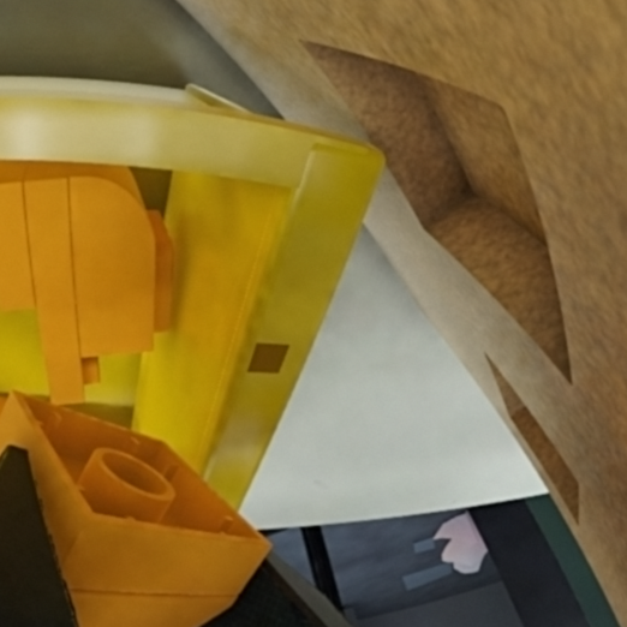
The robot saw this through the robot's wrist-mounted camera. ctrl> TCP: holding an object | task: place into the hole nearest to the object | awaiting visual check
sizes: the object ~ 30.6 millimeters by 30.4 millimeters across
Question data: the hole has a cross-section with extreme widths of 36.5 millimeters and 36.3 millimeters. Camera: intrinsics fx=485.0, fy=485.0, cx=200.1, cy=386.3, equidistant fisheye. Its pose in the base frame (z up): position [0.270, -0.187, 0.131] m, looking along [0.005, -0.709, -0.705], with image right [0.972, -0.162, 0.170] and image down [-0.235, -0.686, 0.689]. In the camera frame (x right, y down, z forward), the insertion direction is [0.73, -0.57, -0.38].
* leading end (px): [137, 467]
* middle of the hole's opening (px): [446, 194]
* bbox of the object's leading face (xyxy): [11, 387, 273, 545]
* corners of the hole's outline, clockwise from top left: [296, 38], [502, 105], [572, 387], [423, 229]
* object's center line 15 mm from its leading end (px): [90, 551]
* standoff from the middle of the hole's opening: 51.0 mm
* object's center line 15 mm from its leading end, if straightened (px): [72, 514]
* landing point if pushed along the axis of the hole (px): [465, 222]

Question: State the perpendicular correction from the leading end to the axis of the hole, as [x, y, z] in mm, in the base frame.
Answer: [-1.7, 2.7, -1.9]

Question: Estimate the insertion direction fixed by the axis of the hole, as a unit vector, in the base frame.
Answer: [0.84, 0.54, 0.00]

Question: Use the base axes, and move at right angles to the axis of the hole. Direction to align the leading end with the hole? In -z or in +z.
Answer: -z

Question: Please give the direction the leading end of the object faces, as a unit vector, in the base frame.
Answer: [0.69, 0.58, -0.44]

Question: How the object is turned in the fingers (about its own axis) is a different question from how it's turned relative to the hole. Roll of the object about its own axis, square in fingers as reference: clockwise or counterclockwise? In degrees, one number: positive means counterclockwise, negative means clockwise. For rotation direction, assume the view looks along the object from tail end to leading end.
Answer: -9

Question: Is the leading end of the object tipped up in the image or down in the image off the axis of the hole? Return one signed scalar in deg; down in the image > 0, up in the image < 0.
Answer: -23

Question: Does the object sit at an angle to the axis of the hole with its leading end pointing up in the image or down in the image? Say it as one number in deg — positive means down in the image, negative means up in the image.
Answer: -23

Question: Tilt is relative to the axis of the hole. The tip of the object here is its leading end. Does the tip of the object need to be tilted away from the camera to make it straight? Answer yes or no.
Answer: no

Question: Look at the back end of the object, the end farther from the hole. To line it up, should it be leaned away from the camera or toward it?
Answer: Away

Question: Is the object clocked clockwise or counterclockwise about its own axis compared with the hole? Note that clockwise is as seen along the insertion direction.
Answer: clockwise

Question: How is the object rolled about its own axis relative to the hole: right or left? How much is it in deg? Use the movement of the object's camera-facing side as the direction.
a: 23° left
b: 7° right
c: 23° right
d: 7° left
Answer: b
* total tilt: 27°
